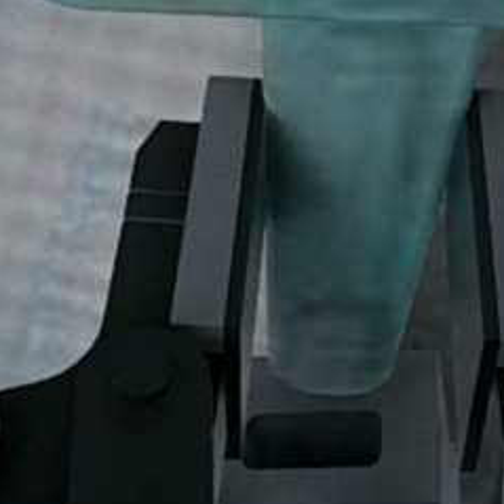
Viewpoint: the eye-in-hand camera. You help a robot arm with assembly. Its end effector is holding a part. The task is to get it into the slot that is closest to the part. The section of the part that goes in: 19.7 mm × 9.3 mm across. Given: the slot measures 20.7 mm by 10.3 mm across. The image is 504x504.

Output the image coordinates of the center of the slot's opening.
(312, 439)
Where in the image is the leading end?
(329, 370)
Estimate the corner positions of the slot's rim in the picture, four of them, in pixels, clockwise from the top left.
(247, 414), (382, 409), (380, 466), (240, 470)
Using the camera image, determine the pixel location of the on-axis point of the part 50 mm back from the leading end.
(355, 164)
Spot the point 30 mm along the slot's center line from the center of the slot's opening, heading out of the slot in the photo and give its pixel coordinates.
(283, 300)
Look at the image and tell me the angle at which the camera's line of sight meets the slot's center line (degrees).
39°
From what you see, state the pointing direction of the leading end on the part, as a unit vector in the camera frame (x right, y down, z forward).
[-0.04, 0.64, 0.77]
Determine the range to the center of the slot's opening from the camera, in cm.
21.8 cm
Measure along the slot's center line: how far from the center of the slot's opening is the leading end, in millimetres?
11.3 mm
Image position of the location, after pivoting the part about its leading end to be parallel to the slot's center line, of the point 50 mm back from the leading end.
(280, 104)
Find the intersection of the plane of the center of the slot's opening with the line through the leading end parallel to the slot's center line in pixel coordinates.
(338, 420)
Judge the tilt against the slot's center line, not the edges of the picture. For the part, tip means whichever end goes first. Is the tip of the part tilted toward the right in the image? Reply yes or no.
no
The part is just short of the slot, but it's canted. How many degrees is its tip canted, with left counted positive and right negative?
+8°
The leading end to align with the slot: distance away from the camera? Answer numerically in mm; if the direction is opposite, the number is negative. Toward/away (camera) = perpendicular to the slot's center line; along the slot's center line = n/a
-2.6
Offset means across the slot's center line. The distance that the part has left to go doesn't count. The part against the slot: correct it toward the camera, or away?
toward the camera
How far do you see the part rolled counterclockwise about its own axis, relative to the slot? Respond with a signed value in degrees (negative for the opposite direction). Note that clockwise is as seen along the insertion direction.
1
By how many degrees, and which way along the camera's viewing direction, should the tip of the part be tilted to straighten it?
13° toward the camera
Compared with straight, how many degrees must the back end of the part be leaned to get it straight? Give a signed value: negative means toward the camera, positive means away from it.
+13°
